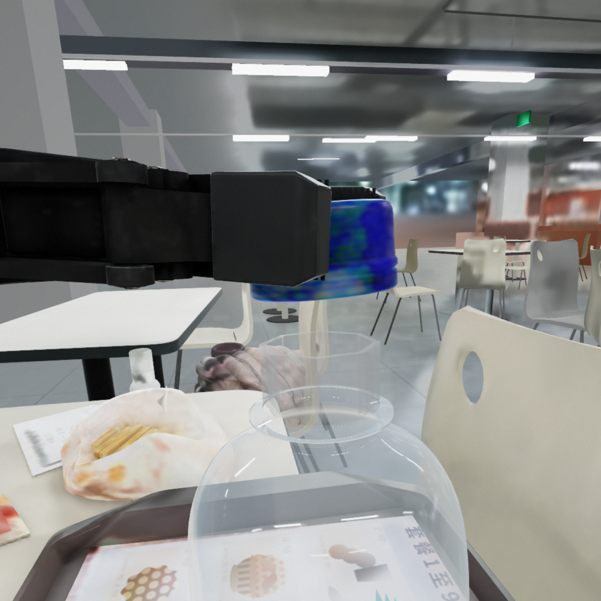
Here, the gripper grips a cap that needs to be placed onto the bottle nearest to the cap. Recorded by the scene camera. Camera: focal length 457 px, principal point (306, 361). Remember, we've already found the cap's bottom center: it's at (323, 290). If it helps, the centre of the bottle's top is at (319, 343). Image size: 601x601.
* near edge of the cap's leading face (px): (324, 300)
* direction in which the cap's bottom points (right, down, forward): [0.09, 0.96, 0.26]
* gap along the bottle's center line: 11.0 mm
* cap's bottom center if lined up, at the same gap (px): (317, 292)
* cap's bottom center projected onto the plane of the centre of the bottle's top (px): (325, 340)
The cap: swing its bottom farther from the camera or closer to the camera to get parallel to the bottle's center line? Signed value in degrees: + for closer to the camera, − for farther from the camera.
0
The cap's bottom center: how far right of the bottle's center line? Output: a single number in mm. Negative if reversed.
1.3
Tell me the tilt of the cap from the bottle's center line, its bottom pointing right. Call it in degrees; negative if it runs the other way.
3
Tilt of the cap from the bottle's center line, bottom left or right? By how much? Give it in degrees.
3° right
